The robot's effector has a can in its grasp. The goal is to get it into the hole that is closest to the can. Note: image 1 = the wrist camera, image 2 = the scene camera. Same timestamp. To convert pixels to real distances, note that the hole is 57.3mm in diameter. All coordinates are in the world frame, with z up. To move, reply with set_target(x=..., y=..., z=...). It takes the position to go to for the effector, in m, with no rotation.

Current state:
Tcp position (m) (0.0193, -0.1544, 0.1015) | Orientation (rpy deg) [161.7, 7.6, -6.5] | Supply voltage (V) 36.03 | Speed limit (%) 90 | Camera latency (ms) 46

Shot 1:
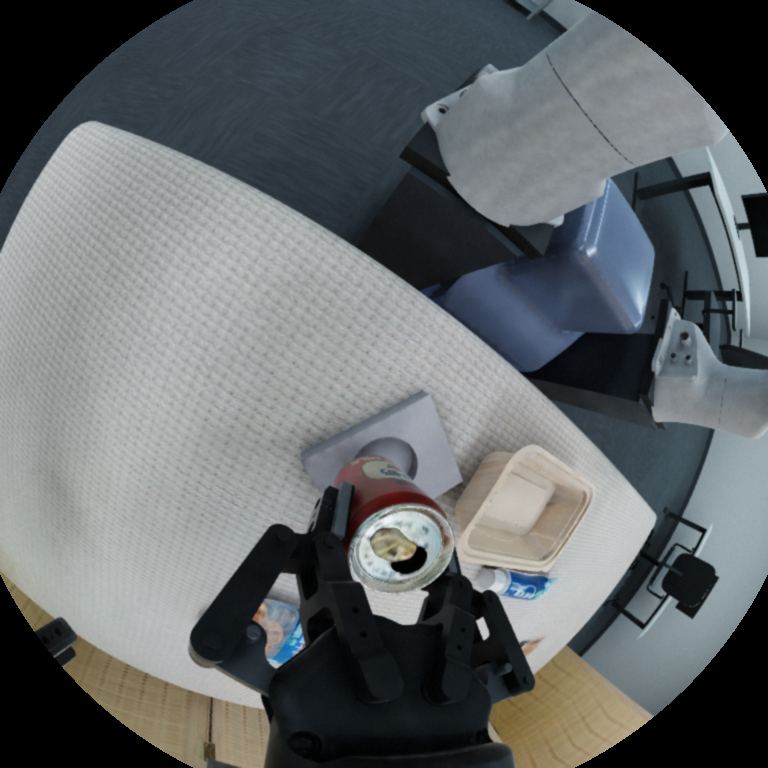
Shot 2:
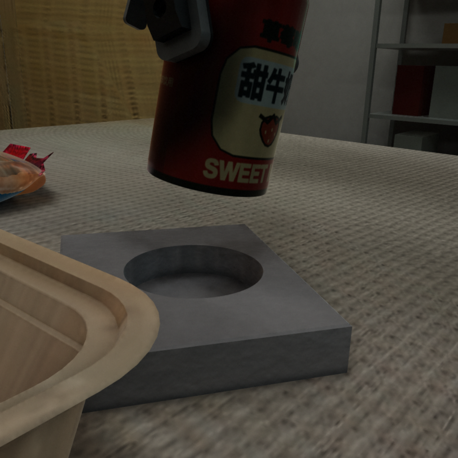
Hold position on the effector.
set_target(x=0.0193, y=-0.1544, z=0.1015)

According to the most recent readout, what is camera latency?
46 ms
